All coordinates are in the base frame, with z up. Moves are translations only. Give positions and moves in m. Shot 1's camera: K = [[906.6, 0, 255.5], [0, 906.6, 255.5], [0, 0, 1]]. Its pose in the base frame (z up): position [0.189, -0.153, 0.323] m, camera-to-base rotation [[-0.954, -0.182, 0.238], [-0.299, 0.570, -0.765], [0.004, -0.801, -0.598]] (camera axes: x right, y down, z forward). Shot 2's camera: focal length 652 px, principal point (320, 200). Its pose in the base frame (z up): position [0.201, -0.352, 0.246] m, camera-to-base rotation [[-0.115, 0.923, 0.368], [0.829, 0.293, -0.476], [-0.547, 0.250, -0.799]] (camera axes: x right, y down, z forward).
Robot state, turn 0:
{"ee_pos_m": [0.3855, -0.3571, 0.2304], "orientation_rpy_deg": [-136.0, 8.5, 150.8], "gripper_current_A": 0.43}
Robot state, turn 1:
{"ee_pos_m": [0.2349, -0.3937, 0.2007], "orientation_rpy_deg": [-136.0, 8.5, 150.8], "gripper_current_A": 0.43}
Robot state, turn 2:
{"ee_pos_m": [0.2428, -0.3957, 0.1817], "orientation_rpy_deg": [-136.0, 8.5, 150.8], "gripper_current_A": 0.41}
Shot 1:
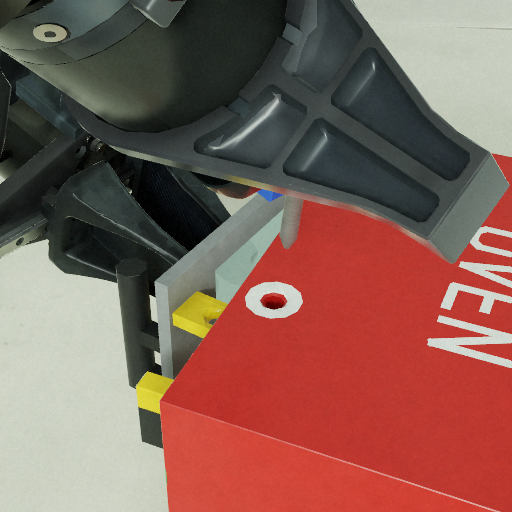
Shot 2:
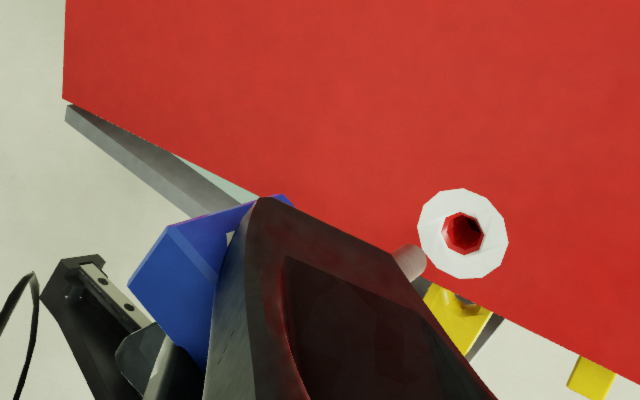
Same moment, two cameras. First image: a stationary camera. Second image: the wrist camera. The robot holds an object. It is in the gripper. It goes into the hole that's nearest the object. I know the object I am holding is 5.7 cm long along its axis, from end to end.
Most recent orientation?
[-136.0, 8.5, 150.8]

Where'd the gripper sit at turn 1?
[0.2349, -0.3937, 0.2007]

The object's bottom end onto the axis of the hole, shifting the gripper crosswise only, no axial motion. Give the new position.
[0.2471, -0.3965, 0.1817]

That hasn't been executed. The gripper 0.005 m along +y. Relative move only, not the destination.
[0.0000, 0.0050, 0.0000]
